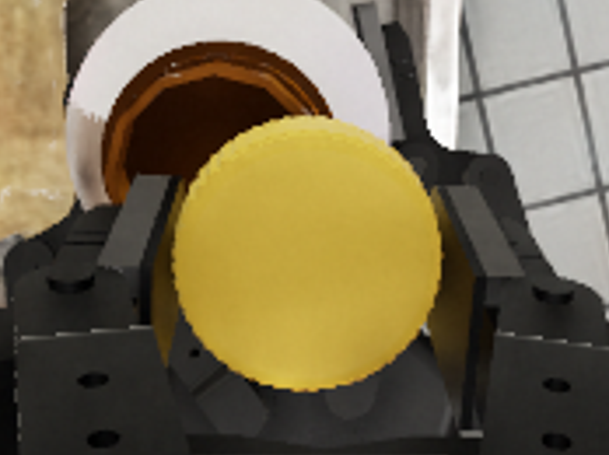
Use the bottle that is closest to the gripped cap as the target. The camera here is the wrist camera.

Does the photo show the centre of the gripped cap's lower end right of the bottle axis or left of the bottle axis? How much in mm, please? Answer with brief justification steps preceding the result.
Leading end at [307, 242], bottle at [216, 174]
Gap along the axis ≈ 4.6 mm
Pushed straight on, it lands at [307, 235]
Its miss has a component of 89.9 px right
Scale that way ≈ 6.39 px/mm
Offset = 89.9 / 6.39 = 14.1 mm
Answer: 14.1 mm right

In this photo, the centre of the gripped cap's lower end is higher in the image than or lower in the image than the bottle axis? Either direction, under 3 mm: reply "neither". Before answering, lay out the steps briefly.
Leading end at [307, 242], bottle at [216, 174]
Gap along the axis ≈ 4.6 mm
Pushed straight on, it lands at [307, 235]
Its miss has a component of 62.6 px down in the image
Scale that way ≈ 6.2 px/mm
Offset = 62.6 / 6.2 = 10.1 mm
Answer: lower
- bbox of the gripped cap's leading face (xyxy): [177, 115, 433, 365]
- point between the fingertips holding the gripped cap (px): [306, 252]
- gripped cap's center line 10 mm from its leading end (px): [309, 258]
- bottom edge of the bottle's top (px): [218, 280]
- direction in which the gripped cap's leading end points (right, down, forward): [-0.12, -0.14, 0.98]
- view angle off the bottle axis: 11°
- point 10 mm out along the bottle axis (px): [211, 187]
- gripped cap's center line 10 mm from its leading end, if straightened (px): [308, 259]
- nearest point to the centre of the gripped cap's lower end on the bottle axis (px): [213, 180]
